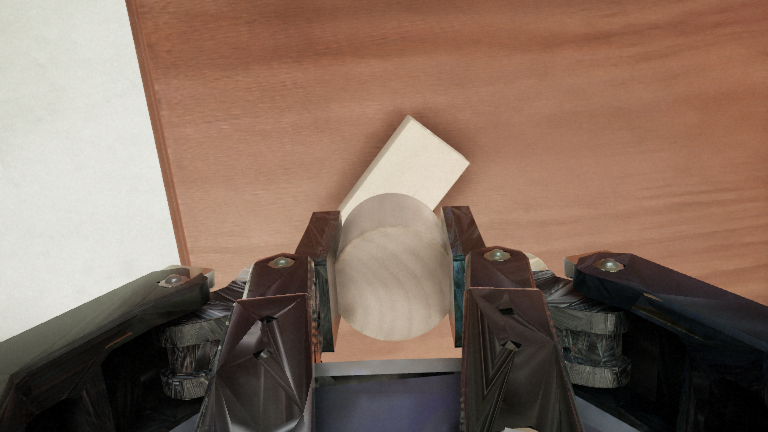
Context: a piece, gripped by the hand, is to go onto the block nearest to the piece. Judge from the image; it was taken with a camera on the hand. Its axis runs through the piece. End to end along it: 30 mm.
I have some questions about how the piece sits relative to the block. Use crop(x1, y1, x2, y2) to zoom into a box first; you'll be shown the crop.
crop(190, 0, 590, 400)
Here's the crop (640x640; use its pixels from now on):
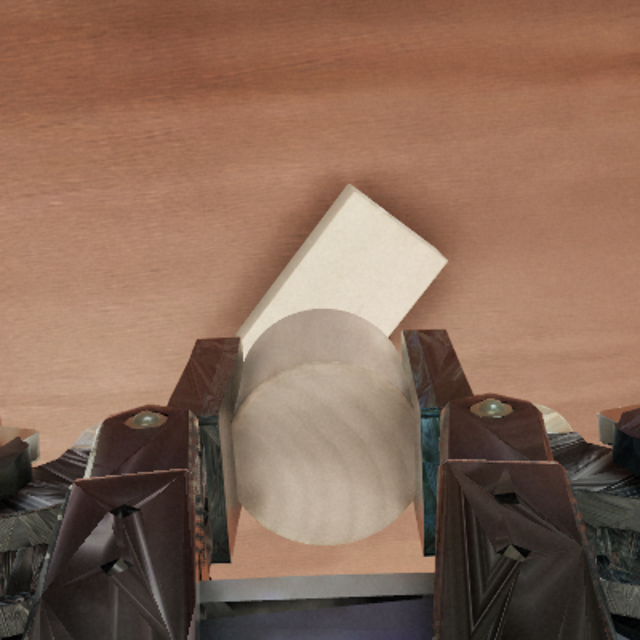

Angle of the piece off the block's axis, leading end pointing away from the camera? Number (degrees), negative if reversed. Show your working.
If it were straight, the piece would be seen about 21° from end-on
It's seen about 20° from end-on
Its tail end leans 21 - 20 = 1° toward the camera, so its leading end points away from the camera
=> 1

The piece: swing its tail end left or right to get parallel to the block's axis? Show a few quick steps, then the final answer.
Leading end at (322, 387)
20 mm back along its center line: (323, 431)
If it were straight, that would be at (333, 432)
The difference has a component of 9.1 px left
At about 6.58 px/mm, that's 9.1 / 6.58 = 1.4 mm
Its tail end leans asin(1.4 / 20) = 4° that way, so its leading end points right
=> Right

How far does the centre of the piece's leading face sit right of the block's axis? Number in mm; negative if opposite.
-4.0

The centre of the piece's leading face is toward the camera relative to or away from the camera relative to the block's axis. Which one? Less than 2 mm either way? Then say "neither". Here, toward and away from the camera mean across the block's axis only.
Toward

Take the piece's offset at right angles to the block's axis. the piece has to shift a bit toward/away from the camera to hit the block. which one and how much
away, 9.0 mm

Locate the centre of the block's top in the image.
(326, 325)

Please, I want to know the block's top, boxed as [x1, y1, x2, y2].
[206, 189, 449, 449]

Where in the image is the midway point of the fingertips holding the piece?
(324, 390)

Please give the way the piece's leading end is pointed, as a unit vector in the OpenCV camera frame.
[0.01, -0.29, 0.96]

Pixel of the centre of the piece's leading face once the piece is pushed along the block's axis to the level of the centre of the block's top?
(301, 294)

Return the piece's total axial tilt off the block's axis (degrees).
4
